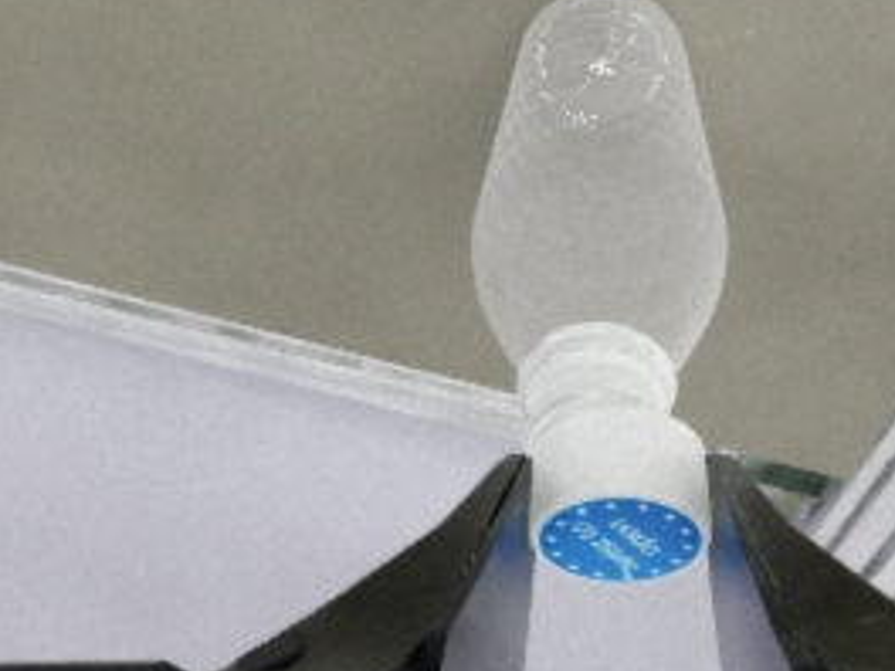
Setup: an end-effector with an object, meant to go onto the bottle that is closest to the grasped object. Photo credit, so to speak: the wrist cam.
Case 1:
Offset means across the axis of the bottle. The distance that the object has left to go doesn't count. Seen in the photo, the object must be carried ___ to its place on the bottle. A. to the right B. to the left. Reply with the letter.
B

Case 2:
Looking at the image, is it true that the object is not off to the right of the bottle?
No

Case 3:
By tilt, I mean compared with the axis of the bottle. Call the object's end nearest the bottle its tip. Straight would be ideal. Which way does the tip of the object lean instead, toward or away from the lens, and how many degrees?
Toward the lens, 9°

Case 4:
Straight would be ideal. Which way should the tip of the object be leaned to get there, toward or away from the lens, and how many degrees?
Away from the lens, 9°

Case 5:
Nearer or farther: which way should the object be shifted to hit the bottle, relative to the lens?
Farther

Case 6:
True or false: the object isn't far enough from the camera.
True

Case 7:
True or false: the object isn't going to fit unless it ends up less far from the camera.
False
